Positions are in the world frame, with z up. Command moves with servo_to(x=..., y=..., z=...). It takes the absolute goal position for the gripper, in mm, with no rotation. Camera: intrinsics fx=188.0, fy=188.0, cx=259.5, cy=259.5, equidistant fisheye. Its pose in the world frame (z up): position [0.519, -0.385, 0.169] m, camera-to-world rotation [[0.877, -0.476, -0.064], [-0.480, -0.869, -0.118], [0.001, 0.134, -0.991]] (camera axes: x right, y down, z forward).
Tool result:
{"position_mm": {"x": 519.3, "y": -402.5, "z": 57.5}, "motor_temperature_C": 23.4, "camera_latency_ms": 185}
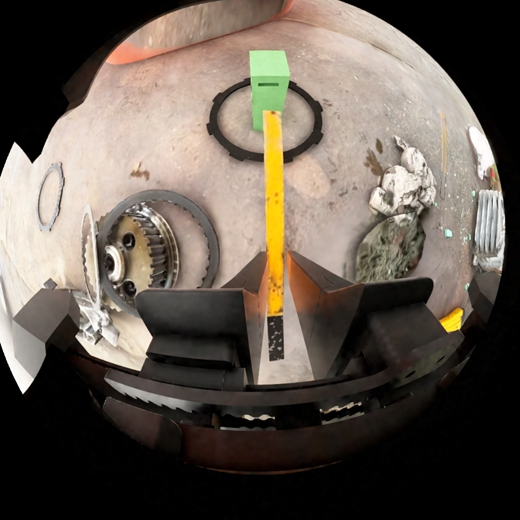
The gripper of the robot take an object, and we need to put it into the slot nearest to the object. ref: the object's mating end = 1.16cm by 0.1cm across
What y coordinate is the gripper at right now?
-402.5 mm

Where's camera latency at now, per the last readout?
185 ms

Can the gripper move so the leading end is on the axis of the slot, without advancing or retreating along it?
servo_to(x=518.9, y=-402.3, z=59.9)
